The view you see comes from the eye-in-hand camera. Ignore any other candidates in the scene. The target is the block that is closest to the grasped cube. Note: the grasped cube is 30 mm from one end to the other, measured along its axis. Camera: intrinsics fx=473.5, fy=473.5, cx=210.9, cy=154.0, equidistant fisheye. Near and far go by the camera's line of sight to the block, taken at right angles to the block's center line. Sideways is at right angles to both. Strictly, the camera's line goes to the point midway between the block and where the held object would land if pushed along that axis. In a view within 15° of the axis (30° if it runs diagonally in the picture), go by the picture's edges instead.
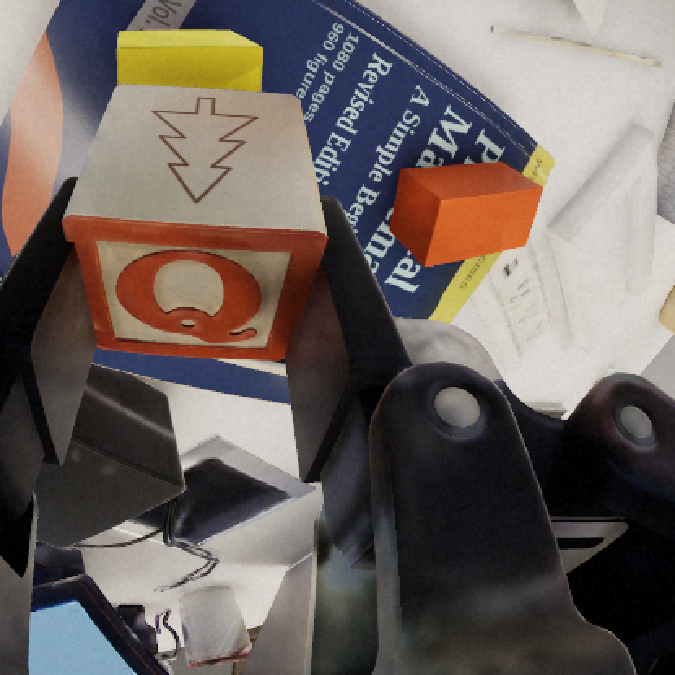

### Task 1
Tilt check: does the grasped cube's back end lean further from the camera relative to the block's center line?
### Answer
Yes

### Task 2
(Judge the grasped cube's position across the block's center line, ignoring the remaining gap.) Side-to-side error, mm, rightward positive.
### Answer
-1.1 mm

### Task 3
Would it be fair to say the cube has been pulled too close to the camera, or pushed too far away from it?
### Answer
pushed

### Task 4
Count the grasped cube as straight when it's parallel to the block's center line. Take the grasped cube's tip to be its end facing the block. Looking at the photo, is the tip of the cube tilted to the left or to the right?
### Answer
To the right.
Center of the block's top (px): (191,120)
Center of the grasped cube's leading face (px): (203,160)
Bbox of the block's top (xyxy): [115, 46, 265, 192]
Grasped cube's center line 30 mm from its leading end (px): (192,302)
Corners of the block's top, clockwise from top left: (115,47), (265,46), (256,184), (121,192)
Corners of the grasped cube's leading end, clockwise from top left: (114,80), (301,92), (276,224), (124,214)
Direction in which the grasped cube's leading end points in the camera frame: [0.04, -0.60, 0.80]
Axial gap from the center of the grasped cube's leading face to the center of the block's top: 15.8 mm
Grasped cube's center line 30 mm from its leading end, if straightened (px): (246,253)
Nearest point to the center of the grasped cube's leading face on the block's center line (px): (204,147)
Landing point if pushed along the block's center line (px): (190,132)
